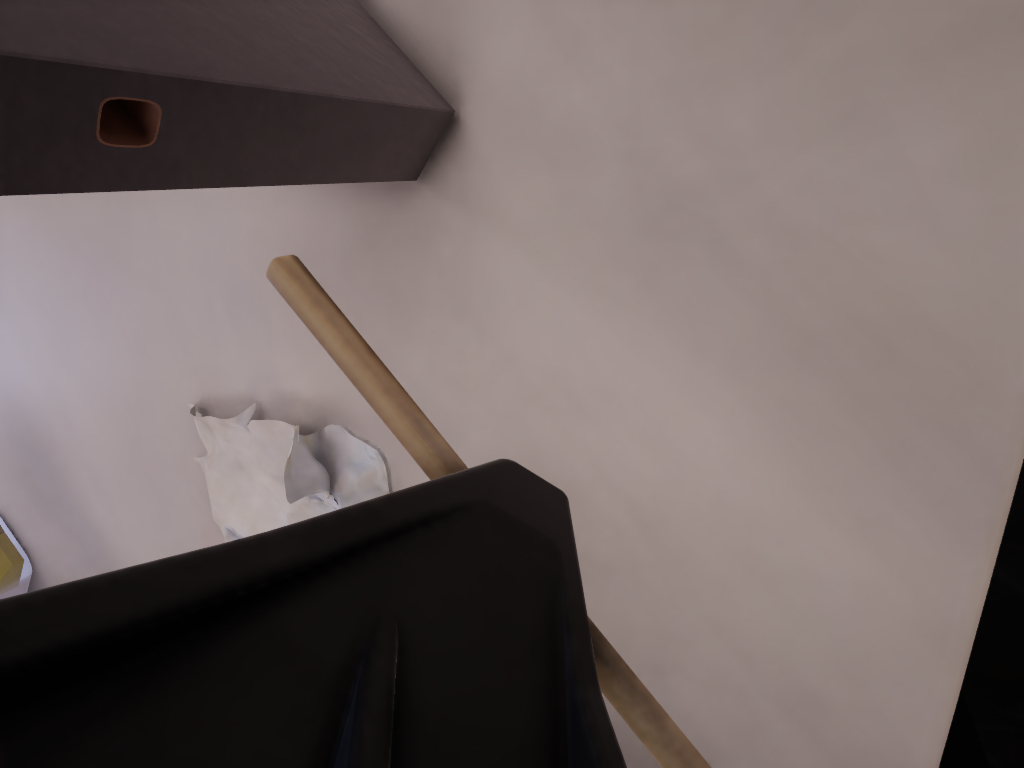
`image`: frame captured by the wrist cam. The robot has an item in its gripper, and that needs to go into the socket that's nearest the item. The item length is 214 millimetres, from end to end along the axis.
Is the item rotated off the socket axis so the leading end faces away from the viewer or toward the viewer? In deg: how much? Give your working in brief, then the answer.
Leading end at x=280, y=265
50 mm back along its center line: x=509, y=547
If it were straight, that would be at x=509, y=550
The difference has a component of 1.7 px away from the viewer
At about 1.04 px/mm, that's 1.7 / 1.04 = 1.6 mm
Its tail end leans asin(1.6 / 50) = 2° that way, so its leading end points toward the viewer
Answer: Toward, 2 deg

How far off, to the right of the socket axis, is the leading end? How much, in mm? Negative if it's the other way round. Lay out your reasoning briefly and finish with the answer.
Leading end at x=280, y=265, socket at x=129, y=123
Gap along the axis ≈ 30.9 mm
Pushed straight in, it lands at x=155, y=108
Its miss has a component of 29.3 px to the right
Scale that way ≈ 7.21 px/mm
Offset = 29.3 / 7.21 = 4.1 mm
Answer: 4.1

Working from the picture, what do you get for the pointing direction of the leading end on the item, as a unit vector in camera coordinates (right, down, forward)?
[-0.64, -0.77, 0.07]

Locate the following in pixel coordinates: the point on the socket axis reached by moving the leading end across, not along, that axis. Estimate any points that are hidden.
x=255, y=282
